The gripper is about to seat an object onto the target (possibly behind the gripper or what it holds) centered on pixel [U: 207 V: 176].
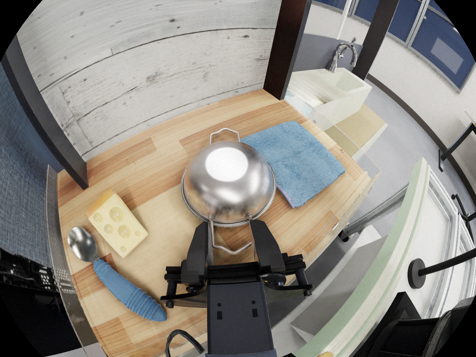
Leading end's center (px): (230, 180)
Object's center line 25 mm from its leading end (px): (229, 165)
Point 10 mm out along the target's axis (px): (206, 171)
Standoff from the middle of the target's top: 10.3 mm
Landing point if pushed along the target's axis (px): (229, 185)

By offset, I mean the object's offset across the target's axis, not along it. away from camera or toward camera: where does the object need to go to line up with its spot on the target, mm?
away from camera, 10.9 mm

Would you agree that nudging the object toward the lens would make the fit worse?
Yes

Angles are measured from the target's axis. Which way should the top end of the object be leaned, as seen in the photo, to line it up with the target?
Right

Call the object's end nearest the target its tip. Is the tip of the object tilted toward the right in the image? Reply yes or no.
yes

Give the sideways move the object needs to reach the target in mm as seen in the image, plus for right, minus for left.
-24.4 mm

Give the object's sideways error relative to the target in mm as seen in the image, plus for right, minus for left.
+24.4 mm
